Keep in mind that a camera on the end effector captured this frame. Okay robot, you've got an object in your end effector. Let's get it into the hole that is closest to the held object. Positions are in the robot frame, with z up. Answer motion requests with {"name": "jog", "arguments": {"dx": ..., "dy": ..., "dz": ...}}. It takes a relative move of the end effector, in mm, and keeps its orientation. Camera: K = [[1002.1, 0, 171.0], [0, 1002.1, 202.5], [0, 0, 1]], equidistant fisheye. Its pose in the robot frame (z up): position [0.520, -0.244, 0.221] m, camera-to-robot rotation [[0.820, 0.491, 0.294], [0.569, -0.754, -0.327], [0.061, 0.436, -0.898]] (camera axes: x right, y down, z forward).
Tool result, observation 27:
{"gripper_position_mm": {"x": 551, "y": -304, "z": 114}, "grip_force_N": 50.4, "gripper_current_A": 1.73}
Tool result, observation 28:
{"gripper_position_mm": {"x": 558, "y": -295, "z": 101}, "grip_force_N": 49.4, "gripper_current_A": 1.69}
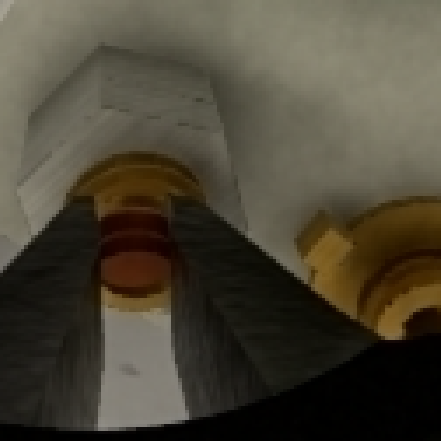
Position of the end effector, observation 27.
{"x": 551, "y": -304, "z": 114}
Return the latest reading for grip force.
49.4 N
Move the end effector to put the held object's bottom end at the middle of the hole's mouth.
{"name": "jog", "arguments": {"dx": 5, "dy": -6, "dz": -6}}
